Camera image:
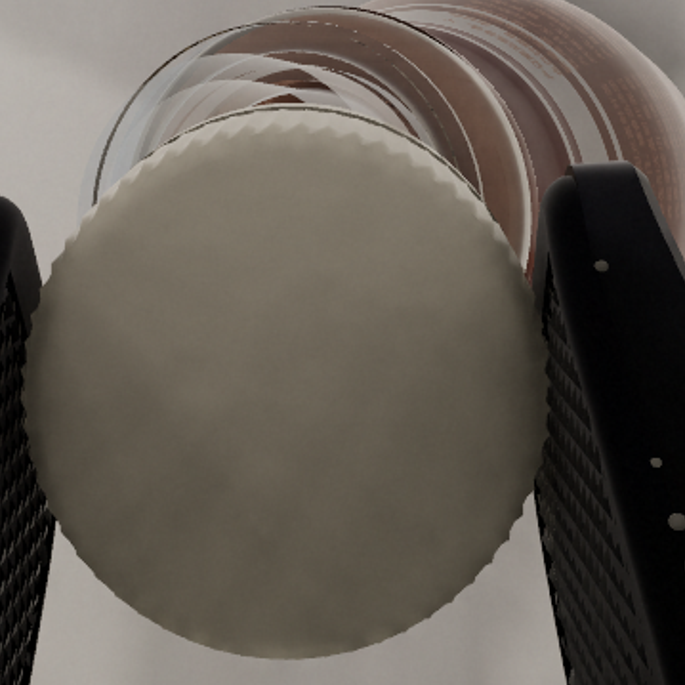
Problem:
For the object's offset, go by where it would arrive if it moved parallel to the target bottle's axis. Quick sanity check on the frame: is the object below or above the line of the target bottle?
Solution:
Below
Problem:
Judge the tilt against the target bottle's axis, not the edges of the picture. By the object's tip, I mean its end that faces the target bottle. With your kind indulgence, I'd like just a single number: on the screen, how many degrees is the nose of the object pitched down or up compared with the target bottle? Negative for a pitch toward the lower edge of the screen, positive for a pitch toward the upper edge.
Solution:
+9°
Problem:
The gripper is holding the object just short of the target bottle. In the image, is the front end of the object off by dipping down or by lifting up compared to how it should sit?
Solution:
up
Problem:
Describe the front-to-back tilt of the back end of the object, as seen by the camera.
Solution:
Leaning toward the camera
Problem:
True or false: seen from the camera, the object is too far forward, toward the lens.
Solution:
True
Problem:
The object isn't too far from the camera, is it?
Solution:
No, it isn't.
